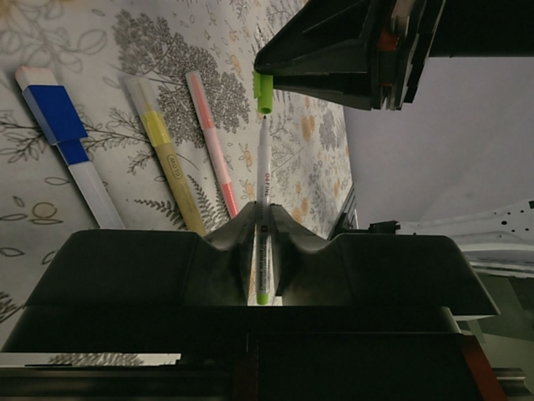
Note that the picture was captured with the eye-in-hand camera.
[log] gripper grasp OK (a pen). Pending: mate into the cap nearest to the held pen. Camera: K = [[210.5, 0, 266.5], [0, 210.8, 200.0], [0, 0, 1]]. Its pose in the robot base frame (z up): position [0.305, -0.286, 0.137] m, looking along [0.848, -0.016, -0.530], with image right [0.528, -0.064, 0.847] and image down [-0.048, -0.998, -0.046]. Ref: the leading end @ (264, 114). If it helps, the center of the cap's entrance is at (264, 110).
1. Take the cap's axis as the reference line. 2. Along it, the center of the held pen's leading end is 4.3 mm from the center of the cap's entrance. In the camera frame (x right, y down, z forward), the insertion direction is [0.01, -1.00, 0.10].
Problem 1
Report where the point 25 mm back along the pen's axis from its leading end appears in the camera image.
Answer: (264, 148)

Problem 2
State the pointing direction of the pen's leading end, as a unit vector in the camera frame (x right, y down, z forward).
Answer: [0.01, -1.00, 0.05]

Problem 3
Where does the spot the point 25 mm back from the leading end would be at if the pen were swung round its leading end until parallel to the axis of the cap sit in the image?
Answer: (264, 148)

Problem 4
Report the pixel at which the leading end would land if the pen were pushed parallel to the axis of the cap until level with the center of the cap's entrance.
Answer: (264, 109)

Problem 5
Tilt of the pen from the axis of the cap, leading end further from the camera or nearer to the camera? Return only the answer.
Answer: nearer

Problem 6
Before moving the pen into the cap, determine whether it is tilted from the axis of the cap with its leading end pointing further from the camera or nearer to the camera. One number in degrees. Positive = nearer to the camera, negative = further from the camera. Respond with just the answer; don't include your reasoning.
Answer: 3

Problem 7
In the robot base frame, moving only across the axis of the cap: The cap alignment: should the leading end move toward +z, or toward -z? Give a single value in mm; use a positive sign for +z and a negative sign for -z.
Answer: -1

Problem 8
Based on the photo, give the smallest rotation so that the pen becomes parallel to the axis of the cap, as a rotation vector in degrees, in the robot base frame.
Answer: [-2, 0, -2]

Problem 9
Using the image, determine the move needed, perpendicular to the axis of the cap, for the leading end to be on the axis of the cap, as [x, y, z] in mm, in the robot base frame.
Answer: [1.5, -0.2, -1.0]

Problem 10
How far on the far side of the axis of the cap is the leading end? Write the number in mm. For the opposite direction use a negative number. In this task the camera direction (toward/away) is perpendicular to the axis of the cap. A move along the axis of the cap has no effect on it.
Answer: -2

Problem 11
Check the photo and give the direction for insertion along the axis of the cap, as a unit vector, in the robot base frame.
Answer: [0.13, 0.99, 0.00]
